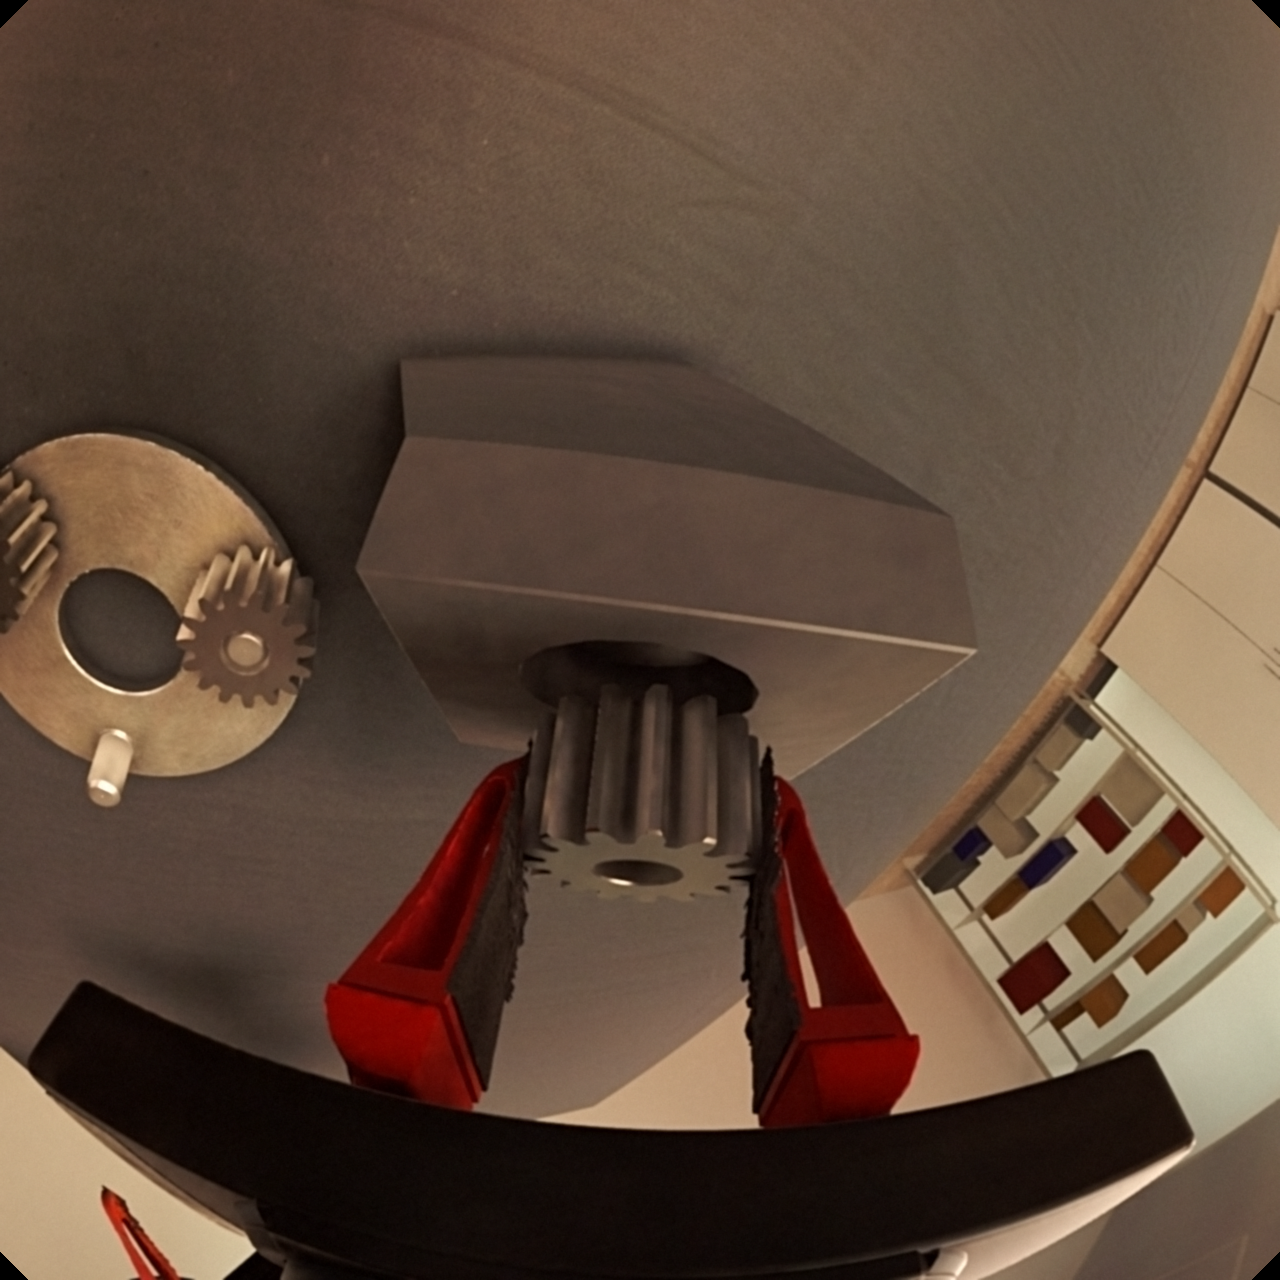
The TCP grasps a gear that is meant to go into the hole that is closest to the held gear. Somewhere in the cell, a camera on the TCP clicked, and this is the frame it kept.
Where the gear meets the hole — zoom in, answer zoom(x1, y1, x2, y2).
zoom(470, 530, 880, 940)
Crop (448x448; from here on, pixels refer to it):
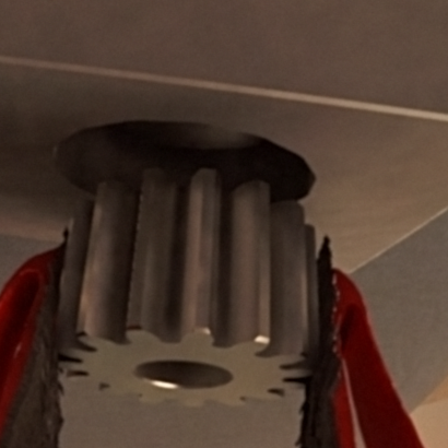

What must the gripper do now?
Tilt the gear's tail end 13 degrees farther from the camera, pivoting on its leading end. Move the gear 2.5 mm left and 3.1 mm closer to the camera. Then guide it straight in.

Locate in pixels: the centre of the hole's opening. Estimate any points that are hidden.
[182, 177]

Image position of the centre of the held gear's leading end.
[192, 234]

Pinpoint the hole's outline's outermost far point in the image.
[180, 216]

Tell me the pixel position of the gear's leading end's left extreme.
[71, 224]

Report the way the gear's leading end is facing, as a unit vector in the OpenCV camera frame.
[0.06, -0.78, 0.62]

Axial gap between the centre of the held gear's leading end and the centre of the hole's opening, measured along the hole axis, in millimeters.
9.3 mm

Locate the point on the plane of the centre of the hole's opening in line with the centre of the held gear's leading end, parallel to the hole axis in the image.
[196, 184]

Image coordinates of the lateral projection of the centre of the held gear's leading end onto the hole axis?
[177, 228]
